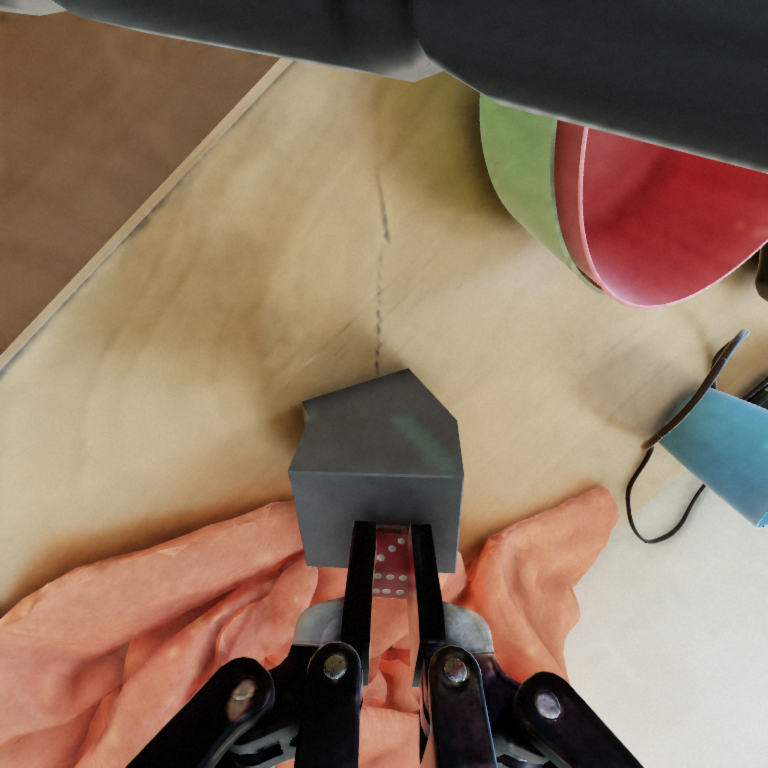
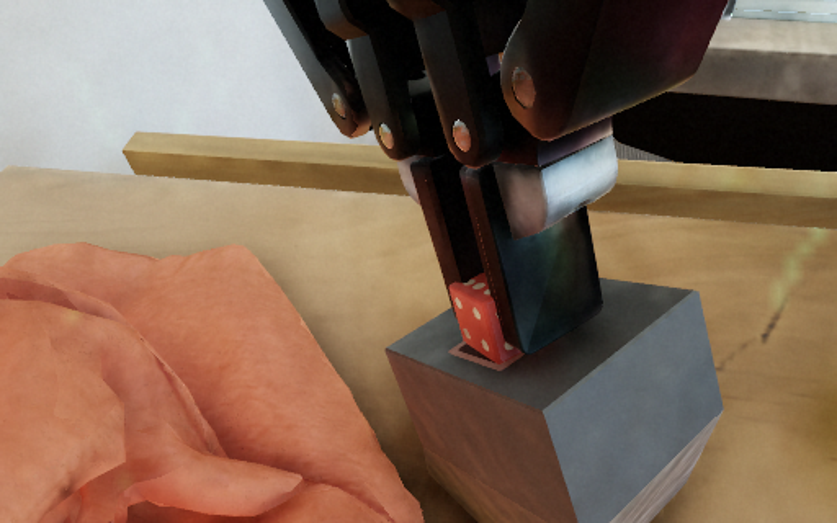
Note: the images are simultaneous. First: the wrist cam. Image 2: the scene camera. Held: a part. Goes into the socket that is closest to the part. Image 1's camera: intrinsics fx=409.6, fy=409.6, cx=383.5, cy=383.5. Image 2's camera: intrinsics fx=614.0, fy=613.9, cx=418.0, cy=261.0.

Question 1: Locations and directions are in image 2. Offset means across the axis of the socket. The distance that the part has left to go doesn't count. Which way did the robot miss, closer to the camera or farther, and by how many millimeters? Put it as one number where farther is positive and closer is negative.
-2.4 mm

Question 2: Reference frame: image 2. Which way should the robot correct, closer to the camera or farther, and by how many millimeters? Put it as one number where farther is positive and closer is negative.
+2.4 mm

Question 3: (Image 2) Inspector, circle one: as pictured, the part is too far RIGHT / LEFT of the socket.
Right

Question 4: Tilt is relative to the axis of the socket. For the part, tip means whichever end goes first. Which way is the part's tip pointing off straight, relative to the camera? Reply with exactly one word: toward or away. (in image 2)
away

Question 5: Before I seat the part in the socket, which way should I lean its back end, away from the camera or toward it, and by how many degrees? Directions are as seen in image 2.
Away from the camera, by 3 degrees.

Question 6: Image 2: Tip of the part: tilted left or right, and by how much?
Left by 3°

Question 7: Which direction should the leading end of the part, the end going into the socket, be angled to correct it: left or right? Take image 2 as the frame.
right

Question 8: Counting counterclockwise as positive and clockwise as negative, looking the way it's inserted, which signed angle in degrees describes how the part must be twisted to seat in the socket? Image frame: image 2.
9°
